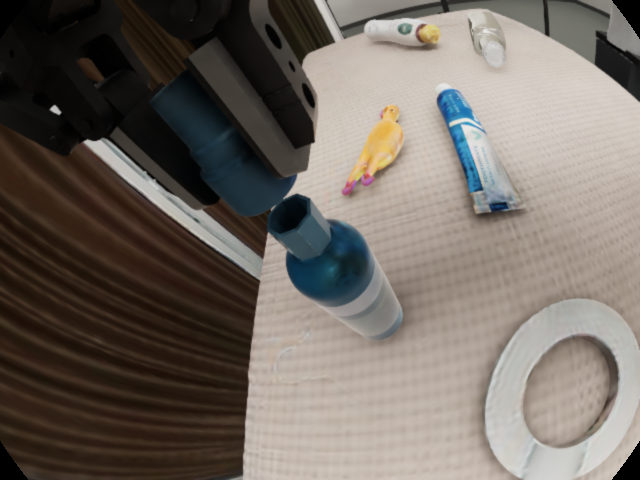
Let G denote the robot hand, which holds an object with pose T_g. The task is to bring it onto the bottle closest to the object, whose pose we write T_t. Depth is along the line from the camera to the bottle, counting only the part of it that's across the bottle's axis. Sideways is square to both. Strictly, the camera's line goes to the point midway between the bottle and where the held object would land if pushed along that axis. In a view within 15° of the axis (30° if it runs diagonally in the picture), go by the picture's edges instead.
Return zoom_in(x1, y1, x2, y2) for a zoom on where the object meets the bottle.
zoom_in(100, 40, 340, 280)
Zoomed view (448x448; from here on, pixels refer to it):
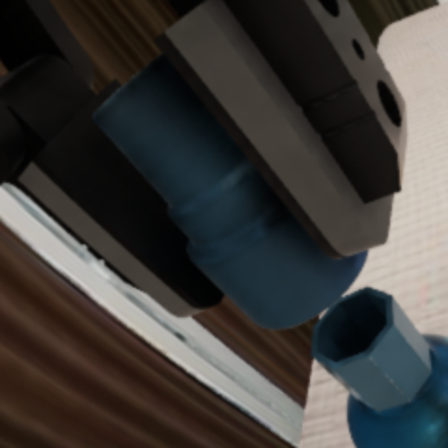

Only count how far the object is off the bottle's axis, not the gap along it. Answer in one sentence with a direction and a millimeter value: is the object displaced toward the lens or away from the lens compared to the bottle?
It is displaced 1 mm toward the lens.

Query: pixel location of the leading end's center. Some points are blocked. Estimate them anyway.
(307, 273)

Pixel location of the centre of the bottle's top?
(350, 325)

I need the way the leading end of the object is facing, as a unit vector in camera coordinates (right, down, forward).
[0.43, 0.53, 0.73]

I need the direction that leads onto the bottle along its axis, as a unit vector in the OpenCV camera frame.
[0.42, 0.51, 0.75]

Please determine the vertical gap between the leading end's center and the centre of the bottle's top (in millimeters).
16

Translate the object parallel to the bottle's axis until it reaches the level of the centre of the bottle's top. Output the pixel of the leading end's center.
(355, 328)

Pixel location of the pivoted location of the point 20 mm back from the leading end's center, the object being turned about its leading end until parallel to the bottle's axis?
(231, 186)

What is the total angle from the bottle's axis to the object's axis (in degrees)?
2
